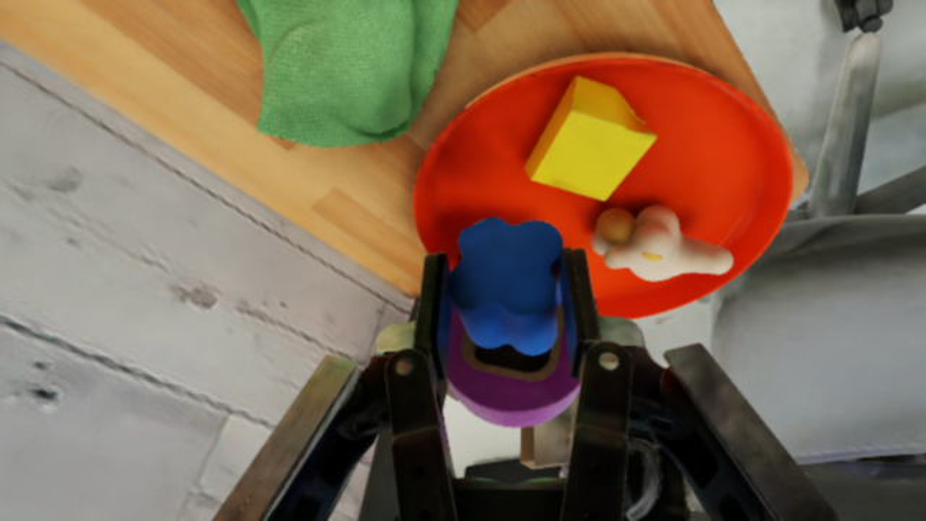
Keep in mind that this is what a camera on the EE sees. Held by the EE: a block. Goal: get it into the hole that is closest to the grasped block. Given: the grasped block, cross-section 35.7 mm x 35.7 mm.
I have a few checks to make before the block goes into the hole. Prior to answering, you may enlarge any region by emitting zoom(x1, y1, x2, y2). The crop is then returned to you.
zoom(410, 230, 600, 420)
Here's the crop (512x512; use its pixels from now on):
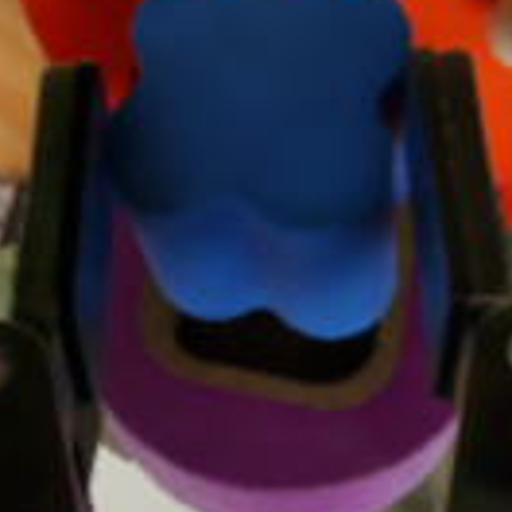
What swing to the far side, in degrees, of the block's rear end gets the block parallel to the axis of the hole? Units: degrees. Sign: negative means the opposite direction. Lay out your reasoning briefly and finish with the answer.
If it were straight, the block would be seen about 23° from end-on
It's seen about 23° from end-on
Its rear end leans 23 - 23 = 0°
Answer: 0
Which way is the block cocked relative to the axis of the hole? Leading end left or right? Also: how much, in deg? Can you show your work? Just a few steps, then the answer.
Leading end at (282, 214)
30 mm back along its center line: (263, 123)
If it were straight, that would be at (281, 124)
The difference has a component of 18.2 px left
At about 7.78 px/mm, that's 18.2 / 7.78 = 2.3 mm
Its rear end leans asin(2.3 / 30) = 4° that way, so its leading end points right
Answer: 4° right
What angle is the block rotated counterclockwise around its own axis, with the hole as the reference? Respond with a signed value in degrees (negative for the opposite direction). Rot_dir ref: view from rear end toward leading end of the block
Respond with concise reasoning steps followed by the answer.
Across its leading end, its midline runs from (167, 198) to (403, 231)
Matched to the hole, that would run from (168, 196) to (403, 234)
So it's rolled about 1° counterclockwise
Answer: +1
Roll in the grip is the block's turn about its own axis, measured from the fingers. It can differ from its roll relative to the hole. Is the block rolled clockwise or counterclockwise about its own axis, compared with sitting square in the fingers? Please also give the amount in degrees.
12° clockwise
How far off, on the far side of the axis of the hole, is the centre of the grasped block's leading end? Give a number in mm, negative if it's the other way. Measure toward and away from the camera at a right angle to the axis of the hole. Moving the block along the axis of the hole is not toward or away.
-3.6
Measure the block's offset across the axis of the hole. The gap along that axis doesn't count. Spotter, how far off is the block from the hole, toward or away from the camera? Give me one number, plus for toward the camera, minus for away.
+3.6 mm
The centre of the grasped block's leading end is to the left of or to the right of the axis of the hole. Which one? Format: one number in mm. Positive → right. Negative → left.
+0.8
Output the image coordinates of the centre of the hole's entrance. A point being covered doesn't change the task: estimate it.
(278, 268)
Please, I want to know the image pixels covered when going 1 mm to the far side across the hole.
5.5
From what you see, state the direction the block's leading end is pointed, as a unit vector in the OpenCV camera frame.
[0.18, 0.48, 0.86]
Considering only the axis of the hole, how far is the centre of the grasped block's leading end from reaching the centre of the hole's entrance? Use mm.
32.5 mm
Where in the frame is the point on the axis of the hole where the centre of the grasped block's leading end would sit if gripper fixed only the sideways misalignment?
(277, 192)
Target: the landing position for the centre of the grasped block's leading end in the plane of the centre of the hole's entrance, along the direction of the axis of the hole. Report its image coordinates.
(283, 288)
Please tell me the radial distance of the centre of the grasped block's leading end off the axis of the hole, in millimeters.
3.7
